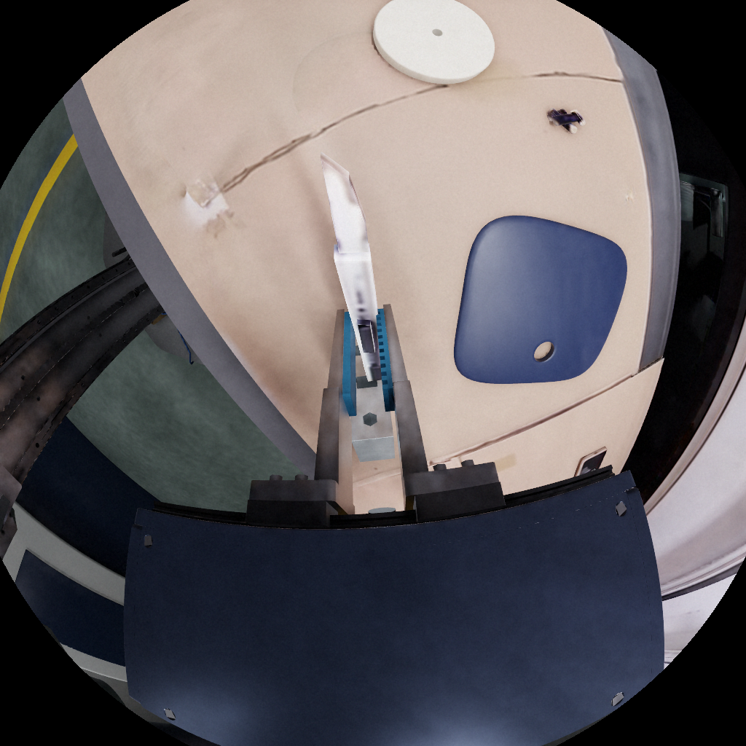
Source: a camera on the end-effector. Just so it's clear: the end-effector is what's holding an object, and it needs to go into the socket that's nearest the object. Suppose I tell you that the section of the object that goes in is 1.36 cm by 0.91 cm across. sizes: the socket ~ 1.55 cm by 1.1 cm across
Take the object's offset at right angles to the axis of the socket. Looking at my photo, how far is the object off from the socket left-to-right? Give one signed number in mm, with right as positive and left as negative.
+7.9 mm

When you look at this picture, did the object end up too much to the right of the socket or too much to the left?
right

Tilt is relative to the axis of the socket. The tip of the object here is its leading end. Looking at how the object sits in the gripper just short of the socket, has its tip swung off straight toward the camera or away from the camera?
Its tip has swung 14° away from the camera.
